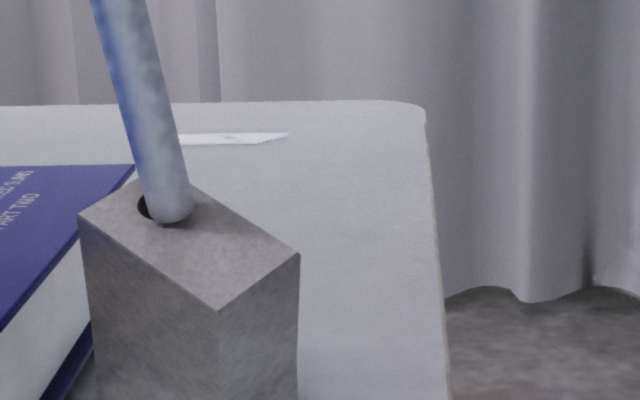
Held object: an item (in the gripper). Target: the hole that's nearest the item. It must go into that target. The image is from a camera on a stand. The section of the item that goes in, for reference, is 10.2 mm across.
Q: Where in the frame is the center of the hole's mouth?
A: [162, 204]
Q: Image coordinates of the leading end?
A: [171, 209]
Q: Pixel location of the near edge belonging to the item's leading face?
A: [173, 224]
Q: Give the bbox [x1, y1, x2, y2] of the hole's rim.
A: [137, 188, 187, 220]
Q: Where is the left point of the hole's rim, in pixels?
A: [137, 206]
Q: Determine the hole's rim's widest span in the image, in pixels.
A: 50
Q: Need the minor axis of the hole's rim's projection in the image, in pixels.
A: 32
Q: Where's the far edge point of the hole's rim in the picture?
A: [161, 188]
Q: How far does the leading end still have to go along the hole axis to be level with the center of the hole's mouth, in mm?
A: 1.2 mm
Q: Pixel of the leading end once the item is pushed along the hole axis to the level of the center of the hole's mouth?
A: [172, 213]
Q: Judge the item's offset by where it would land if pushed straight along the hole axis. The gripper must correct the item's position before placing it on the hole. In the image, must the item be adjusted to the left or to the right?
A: To the left
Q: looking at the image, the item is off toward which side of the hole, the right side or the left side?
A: the right side
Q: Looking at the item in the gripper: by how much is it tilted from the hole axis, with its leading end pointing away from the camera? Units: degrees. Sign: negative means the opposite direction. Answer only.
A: 0
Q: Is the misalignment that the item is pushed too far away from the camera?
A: No
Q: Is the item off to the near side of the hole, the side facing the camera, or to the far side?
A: near
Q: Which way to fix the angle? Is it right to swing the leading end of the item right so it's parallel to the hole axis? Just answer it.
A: no
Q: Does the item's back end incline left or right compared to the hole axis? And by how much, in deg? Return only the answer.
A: 8° left
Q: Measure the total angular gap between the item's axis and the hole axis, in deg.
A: 8
